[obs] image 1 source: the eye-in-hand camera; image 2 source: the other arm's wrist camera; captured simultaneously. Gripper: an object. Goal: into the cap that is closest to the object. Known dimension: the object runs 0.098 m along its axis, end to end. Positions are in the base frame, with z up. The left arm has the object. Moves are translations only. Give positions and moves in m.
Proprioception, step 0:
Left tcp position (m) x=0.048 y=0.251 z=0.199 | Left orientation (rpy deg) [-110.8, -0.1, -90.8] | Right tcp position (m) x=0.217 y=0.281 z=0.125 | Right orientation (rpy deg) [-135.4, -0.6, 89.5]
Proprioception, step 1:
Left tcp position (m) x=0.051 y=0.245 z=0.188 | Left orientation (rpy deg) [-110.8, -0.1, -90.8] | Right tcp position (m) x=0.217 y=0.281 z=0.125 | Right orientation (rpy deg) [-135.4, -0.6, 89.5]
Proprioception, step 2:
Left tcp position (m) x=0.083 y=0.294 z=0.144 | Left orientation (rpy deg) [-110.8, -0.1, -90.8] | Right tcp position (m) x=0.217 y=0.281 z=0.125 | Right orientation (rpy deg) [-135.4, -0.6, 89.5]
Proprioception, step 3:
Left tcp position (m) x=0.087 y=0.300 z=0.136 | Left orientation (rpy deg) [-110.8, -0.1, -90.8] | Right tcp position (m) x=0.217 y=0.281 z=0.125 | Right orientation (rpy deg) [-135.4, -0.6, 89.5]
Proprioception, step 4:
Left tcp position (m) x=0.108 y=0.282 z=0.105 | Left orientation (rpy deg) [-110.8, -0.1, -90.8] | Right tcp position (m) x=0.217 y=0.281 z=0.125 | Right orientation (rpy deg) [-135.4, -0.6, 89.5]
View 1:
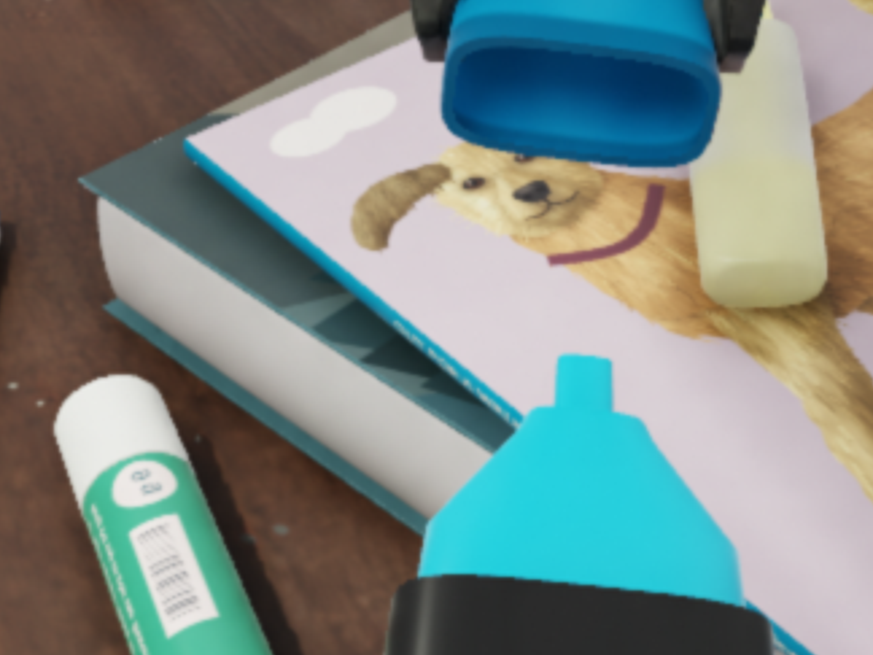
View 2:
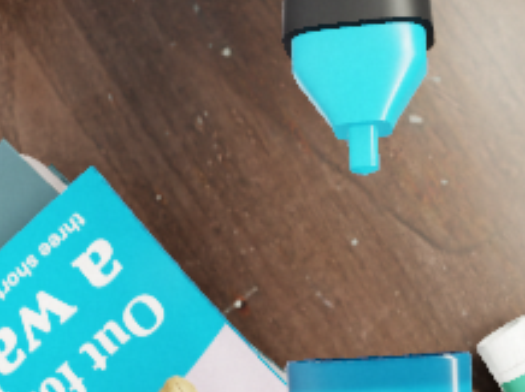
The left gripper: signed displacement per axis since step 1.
x=0.057 y=0.037 z=-0.083
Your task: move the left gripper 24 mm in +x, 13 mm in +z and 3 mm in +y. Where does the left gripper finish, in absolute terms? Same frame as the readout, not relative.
x=0.132 y=0.285 z=0.118
